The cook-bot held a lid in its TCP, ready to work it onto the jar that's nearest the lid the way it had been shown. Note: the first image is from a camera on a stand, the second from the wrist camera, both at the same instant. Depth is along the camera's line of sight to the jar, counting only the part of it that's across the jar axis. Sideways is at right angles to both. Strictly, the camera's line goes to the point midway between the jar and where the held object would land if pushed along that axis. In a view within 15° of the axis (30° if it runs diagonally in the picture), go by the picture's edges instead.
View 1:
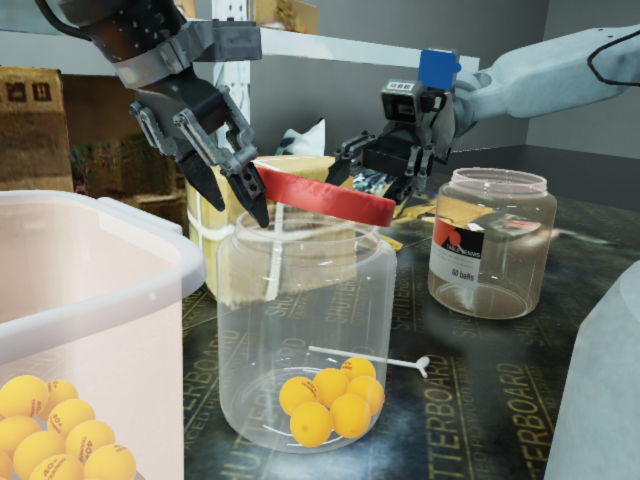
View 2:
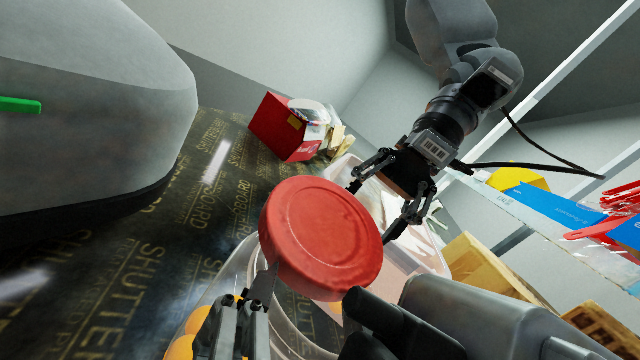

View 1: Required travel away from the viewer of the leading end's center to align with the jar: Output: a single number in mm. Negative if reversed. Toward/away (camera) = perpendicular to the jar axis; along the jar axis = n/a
33.1
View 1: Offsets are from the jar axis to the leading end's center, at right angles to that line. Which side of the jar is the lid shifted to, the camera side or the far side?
The camera side, 33.1 mm.
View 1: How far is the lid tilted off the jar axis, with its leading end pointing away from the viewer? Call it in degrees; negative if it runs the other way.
-11
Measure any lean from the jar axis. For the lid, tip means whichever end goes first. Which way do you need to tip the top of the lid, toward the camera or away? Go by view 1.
toward
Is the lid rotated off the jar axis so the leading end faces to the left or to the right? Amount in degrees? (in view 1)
Left, 12 degrees
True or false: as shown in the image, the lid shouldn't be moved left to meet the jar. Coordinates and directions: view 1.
False
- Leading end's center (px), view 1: [320, 208]
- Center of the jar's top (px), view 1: [308, 220]
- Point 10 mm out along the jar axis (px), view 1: [308, 210]
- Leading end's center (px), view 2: [319, 233]
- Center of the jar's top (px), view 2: [326, 275]
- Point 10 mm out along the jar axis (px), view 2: [332, 269]
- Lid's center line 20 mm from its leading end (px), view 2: [329, 223]
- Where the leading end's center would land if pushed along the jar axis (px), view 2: [308, 246]
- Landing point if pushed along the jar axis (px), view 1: [319, 231]
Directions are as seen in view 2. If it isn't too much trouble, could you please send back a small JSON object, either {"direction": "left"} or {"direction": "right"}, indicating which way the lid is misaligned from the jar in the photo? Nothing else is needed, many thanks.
{"direction": "left"}
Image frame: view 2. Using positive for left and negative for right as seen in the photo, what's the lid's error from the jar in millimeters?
+33.1 mm
